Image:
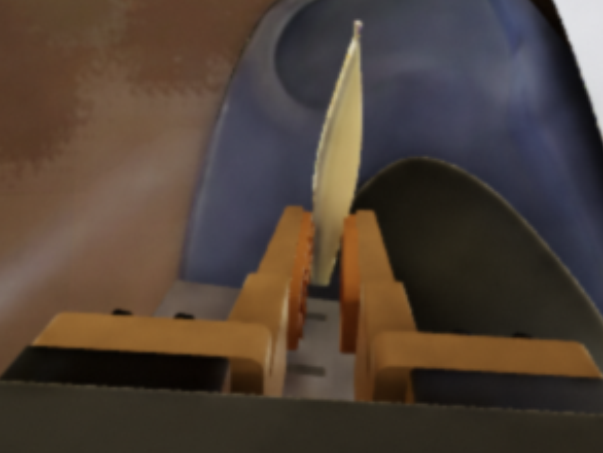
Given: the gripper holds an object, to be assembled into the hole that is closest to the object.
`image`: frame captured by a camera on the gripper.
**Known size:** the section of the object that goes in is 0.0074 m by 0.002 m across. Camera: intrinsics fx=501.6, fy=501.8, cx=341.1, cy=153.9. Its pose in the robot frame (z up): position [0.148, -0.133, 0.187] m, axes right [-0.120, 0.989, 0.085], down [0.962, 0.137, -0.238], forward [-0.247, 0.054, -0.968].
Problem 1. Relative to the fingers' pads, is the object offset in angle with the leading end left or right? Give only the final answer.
Left

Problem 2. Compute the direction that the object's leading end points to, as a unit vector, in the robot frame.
[0.72, 0.02, -0.69]

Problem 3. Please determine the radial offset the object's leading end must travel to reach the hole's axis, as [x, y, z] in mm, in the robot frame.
[0.0, -0.9, 0.1]

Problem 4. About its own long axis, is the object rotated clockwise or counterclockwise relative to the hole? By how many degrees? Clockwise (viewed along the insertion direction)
Hard to tell from this view: somewhere between 1 deg counterclockwise and 33 deg counterclockwise. A closer look or another angle would help.

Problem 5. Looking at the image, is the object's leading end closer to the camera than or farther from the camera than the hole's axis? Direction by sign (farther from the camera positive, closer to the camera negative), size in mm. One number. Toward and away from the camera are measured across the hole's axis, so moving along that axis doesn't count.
0.1

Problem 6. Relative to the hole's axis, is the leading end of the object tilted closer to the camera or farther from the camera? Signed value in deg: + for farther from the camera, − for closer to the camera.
17

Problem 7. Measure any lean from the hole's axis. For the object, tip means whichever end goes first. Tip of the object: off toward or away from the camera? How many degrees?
Away, 17°

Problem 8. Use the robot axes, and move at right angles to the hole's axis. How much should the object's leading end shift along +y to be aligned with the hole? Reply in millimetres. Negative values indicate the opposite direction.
-0.9

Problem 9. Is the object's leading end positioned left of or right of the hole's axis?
Right

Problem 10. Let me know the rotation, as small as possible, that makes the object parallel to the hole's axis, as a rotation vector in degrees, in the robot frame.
[0, -16, -1]

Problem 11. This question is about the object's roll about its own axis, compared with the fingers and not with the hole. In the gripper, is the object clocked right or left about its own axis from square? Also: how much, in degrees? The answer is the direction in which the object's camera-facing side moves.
Hard to tell from this view: somewhere between 2 deg left and 30 deg right. A closer look or another angle would help.
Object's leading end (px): (319, 283)
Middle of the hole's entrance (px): (311, 316)
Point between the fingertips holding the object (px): (328, 233)
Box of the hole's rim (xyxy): [294, 310, 328, 321]
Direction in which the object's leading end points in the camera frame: [-0.13, 0.86, 0.49]
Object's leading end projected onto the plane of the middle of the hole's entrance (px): (314, 316)
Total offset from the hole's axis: 0.9 mm
